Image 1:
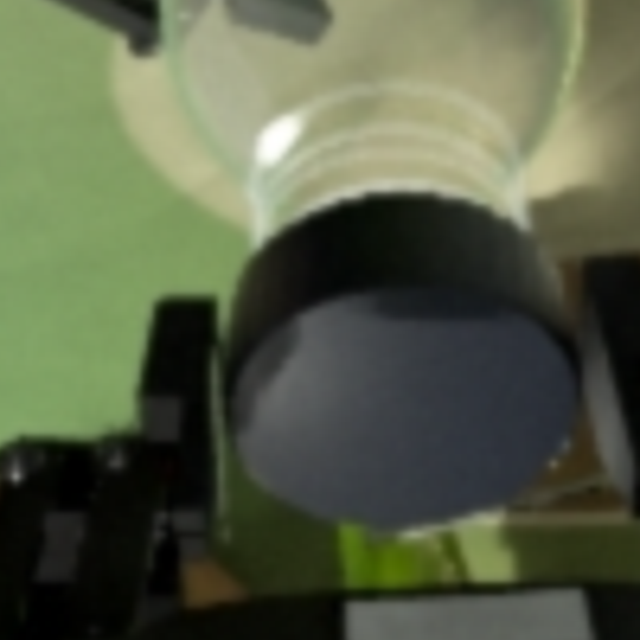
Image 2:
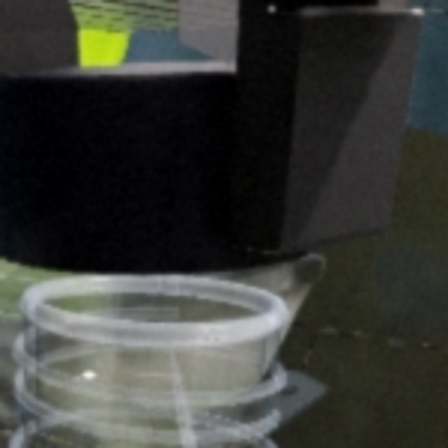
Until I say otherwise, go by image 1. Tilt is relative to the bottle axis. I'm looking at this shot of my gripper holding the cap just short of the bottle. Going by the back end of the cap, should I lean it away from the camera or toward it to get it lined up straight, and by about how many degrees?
Away from the camera, 4°

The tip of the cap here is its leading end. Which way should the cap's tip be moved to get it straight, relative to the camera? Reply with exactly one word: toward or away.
toward
